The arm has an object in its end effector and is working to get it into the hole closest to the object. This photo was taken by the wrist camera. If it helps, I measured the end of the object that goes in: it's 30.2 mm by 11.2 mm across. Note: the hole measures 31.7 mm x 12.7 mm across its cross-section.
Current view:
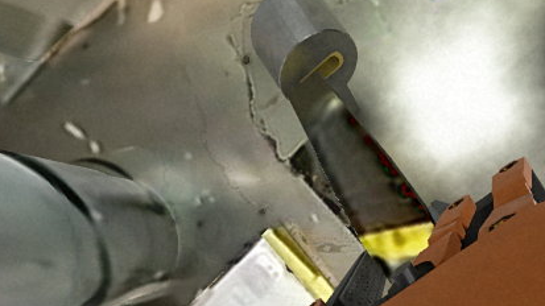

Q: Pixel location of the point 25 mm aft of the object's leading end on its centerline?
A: x=323, y=116
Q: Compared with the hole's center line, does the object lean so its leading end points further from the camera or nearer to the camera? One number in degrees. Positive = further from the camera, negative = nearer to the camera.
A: 5.7
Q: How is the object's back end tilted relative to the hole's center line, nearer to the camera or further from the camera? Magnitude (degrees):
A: 5.7° nearer
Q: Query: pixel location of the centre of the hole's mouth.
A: x=321, y=73
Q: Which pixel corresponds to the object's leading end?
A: x=305, y=87
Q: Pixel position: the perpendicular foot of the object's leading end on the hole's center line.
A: x=330, y=86
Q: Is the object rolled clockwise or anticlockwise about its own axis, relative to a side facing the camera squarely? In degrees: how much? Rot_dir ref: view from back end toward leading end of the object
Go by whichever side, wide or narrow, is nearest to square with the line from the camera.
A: 10.3° anticlockwise
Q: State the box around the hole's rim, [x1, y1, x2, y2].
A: [302, 55, 339, 89]
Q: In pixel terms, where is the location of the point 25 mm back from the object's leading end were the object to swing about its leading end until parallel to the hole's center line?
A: x=325, y=117
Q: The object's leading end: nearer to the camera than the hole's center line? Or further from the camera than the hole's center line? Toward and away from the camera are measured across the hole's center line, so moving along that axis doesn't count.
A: nearer
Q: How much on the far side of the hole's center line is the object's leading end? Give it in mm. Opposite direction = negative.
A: -14.6
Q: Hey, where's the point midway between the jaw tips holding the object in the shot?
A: x=407, y=240
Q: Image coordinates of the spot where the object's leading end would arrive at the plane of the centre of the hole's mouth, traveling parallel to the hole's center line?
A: x=295, y=72
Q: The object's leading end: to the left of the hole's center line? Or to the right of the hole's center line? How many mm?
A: 14.5 mm left
